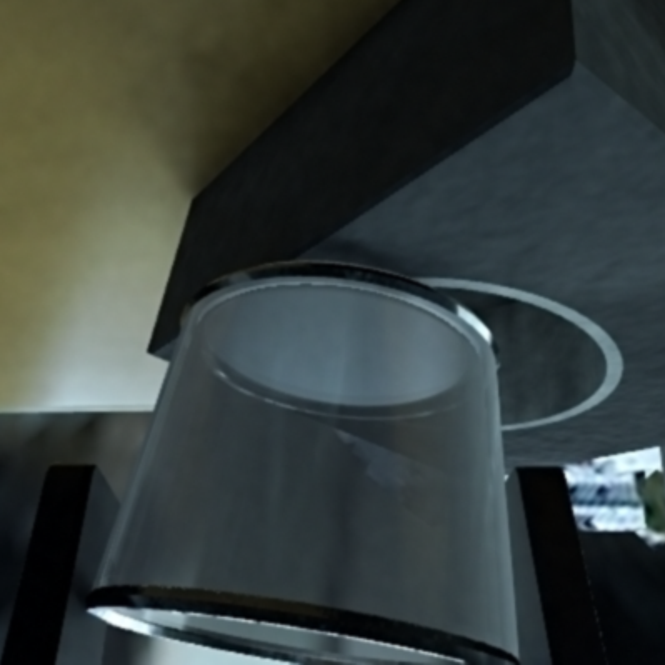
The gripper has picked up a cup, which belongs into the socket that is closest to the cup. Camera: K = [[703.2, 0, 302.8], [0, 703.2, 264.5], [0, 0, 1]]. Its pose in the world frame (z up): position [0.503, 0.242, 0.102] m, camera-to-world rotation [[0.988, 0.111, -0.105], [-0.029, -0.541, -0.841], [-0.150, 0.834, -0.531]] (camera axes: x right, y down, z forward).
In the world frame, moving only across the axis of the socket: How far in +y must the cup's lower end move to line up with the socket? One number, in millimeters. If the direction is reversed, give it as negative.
-9.3
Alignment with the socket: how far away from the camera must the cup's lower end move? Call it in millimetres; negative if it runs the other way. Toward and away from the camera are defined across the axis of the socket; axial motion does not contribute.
9.9
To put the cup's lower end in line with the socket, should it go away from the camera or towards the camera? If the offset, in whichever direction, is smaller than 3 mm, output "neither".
Away
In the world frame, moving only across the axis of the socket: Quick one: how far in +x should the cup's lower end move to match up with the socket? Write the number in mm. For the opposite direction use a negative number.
19.3
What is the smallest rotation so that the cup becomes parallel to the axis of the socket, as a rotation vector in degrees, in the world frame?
[0, 0, 0]
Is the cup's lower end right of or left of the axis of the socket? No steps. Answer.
Left
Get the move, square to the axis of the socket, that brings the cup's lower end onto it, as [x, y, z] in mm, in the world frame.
[19.3, -9.3, 0.0]
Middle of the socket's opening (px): (436, 369)
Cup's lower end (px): (338, 339)
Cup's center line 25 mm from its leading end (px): (320, 472)
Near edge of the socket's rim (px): (455, 287)
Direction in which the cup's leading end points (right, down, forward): [0.14, -0.83, 0.54]
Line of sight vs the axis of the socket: 65°
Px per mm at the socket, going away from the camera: 2.2
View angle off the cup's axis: 63°
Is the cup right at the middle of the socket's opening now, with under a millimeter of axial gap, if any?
Yes
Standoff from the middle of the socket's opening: 0.9 mm
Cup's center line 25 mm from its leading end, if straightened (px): (319, 473)
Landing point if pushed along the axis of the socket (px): (338, 335)
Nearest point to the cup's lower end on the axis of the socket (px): (436, 373)
